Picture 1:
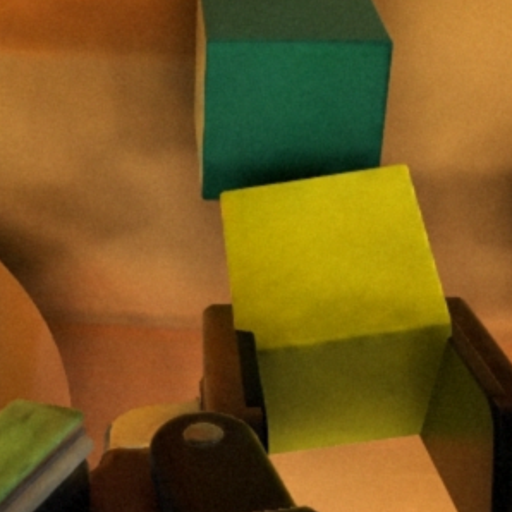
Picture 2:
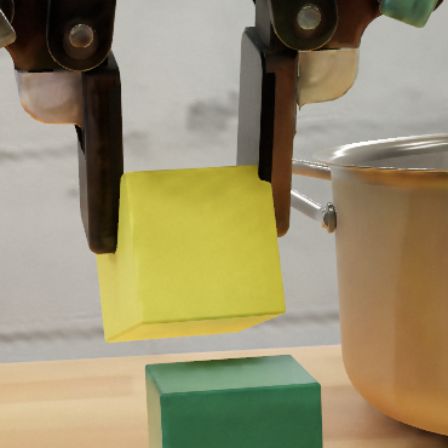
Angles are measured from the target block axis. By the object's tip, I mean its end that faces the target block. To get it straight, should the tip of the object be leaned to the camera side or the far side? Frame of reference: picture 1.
Lean it 16° to the far side.
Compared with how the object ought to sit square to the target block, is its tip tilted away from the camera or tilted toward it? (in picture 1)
Toward it
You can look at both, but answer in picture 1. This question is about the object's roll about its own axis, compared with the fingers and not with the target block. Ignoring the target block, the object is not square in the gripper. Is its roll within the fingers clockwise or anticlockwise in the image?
Anticlockwise
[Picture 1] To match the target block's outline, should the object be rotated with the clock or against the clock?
with
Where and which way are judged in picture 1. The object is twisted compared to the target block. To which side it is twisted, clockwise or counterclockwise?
Counterclockwise
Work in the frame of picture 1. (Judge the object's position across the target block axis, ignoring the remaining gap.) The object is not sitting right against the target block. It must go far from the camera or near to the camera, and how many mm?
Near to the camera, by 18 mm.
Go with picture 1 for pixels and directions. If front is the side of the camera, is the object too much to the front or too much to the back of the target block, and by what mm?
Too much to the back, 18 mm.
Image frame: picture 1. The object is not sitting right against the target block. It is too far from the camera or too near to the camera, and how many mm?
Too far from the camera, by 18 mm.
